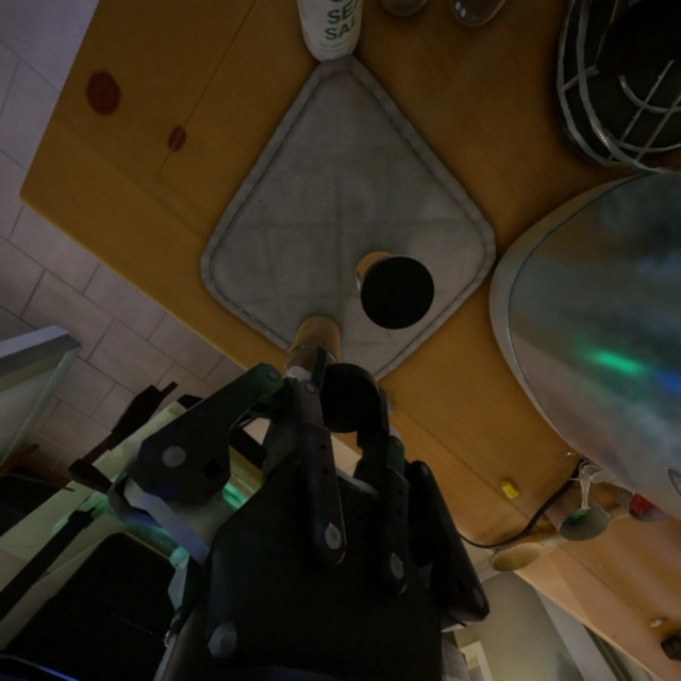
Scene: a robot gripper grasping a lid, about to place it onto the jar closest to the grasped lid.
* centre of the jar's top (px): (309, 378)
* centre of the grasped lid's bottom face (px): (342, 393)
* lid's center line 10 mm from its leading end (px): (342, 404)
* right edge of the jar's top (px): (336, 381)
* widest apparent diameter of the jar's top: 53 px
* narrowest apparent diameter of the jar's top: 46 px
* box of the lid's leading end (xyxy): [306, 362, 378, 421]
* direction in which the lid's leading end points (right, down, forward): [-0.02, -0.42, 0.91]
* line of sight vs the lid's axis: 37°
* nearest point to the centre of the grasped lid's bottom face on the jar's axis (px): (306, 393)
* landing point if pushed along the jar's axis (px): (342, 379)
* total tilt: 4°
